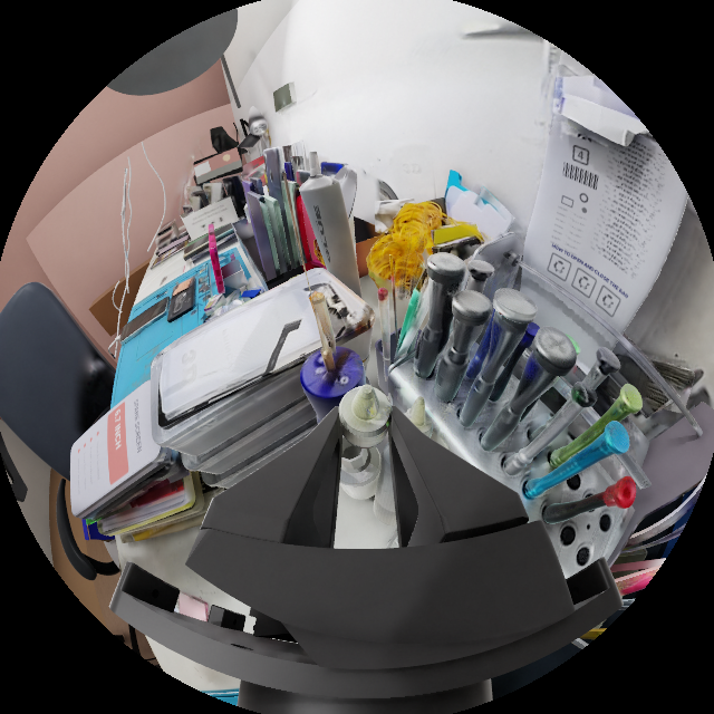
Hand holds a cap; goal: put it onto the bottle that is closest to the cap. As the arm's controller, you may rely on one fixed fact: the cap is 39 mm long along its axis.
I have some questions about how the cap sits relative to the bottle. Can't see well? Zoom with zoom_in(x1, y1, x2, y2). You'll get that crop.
zoom_in(270, 330, 430, 490)
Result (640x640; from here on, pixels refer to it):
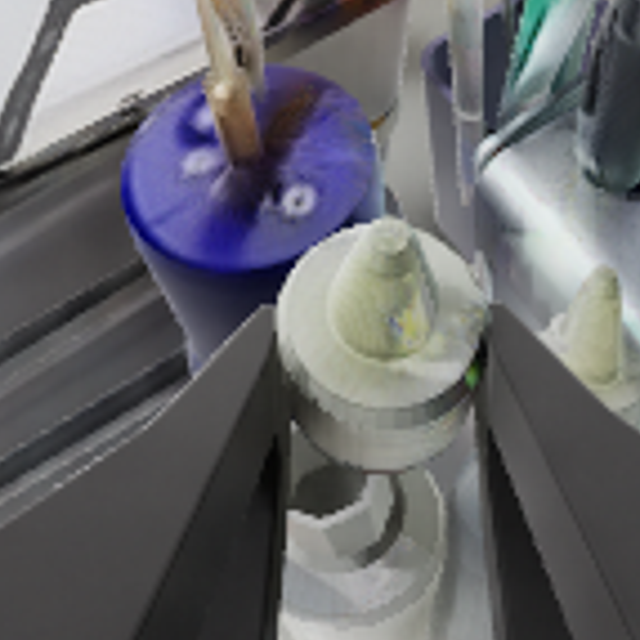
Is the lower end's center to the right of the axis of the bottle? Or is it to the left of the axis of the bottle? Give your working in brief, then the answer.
Lower end at x=378, y=385, bottle at x=319, y=468
Gap along the axis ≈ 25.3 mm
Pushed straight on, it lands at x=395, y=454
Its miss has a component of 76.8 px to the right
Scale that way ≈ 7.07 px/mm
Offset = 76.8 / 7.07 = 10.9 mm
Answer: right
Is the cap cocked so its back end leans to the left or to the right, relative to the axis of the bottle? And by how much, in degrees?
right, 4 deg
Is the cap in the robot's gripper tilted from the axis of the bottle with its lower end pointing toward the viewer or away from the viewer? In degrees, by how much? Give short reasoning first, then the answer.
Lower end at x=378, y=385
30 mm back along its center line: x=380, y=276
If it were straight, that would be at x=348, y=259
The difference has a component of 25.0 px toward the viewer
At about 9.15 px/mm, that's 25.0 / 9.15 = 2.7 mm
Its back end leans asin(2.7 / 30) = 5° that way, so its lower end points away from the viewer
Answer: away, 5 deg
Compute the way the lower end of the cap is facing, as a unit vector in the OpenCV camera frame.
[0.02, 0.58, 0.81]
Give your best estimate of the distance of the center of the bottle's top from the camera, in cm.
14.8 cm
